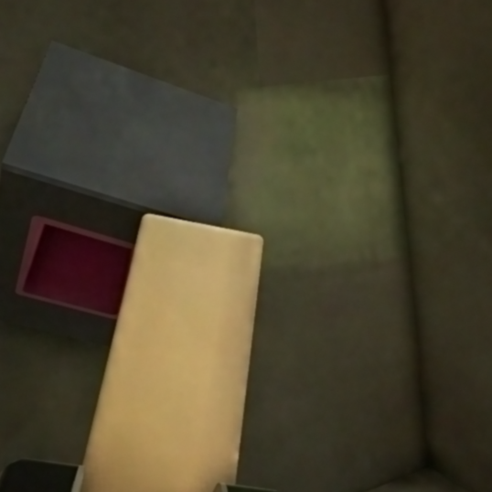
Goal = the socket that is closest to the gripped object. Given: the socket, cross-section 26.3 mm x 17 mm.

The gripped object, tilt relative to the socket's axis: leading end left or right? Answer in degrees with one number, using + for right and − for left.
-1

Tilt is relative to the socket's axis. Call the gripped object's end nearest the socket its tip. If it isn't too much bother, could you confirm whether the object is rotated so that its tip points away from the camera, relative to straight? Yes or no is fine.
No

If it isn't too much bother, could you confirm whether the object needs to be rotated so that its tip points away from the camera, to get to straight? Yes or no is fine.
Yes

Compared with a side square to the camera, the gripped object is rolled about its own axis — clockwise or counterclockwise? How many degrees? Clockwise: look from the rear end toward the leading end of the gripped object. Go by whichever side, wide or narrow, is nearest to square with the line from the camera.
4° clockwise

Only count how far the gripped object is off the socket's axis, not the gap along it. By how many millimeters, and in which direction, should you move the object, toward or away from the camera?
16.1 mm away from the camera

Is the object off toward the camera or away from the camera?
toward the camera

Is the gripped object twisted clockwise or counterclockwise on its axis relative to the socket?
counterclockwise

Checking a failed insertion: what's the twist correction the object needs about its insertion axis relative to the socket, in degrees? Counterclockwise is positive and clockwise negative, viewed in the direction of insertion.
-11°

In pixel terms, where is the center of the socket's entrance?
(82, 275)

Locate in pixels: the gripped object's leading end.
(191, 263)

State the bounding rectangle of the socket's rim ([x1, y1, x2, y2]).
[21, 222, 155, 315]

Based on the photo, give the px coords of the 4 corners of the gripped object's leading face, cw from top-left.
(143, 209), (265, 232), (228, 304), (133, 287)

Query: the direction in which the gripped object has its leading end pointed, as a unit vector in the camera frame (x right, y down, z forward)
[0.10, -0.86, 0.51]

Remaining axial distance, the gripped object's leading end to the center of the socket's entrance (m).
0.0024 m

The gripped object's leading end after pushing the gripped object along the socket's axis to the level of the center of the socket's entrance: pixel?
(194, 248)

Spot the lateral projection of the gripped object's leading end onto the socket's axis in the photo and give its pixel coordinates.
(79, 288)
